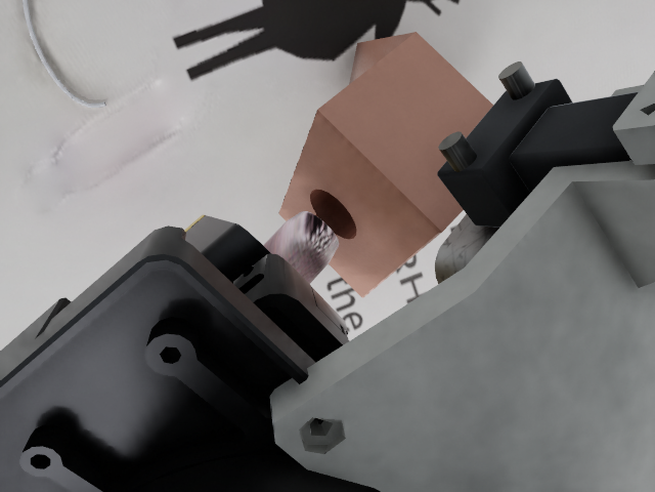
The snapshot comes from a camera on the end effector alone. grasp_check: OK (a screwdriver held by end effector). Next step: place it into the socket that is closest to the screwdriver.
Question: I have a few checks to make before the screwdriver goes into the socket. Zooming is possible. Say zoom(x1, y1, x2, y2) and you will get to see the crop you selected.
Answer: zoom(280, 150, 400, 270)
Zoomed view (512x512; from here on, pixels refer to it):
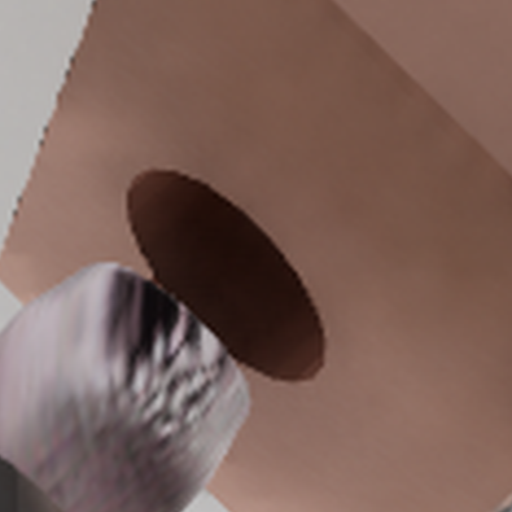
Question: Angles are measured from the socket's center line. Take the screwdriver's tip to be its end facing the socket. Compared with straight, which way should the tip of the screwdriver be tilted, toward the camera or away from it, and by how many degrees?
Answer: Away from the camera, 9°
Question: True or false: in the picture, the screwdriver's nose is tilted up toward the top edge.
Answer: True
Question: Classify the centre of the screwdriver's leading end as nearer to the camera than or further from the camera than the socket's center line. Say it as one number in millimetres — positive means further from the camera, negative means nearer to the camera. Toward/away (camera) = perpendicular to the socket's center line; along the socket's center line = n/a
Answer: -0.1
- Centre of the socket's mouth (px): (224, 277)
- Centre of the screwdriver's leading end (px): (184, 322)
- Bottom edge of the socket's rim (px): (314, 378)
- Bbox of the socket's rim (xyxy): [126, 169, 325, 381]
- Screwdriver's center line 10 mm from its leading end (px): (96, 417)
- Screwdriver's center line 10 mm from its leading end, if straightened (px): (93, 405)
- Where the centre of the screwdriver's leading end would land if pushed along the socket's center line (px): (229, 282)
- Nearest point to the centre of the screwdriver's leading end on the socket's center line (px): (180, 317)
